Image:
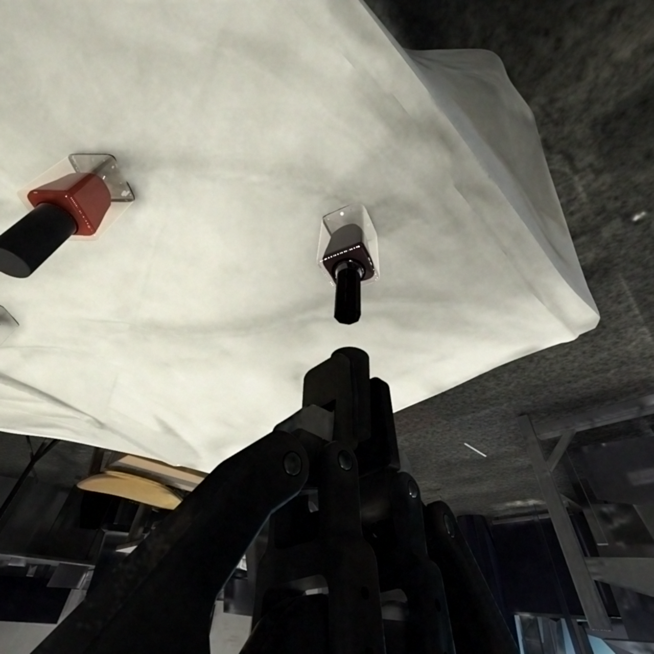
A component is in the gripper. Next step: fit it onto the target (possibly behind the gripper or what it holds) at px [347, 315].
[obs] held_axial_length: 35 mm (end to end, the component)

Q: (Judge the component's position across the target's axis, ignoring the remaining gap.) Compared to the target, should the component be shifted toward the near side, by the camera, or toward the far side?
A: Toward the near side, 4.3 mm.
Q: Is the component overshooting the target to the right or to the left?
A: right
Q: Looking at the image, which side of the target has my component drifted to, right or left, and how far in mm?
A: Right, 1.6 mm
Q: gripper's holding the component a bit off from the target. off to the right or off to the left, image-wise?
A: to the right
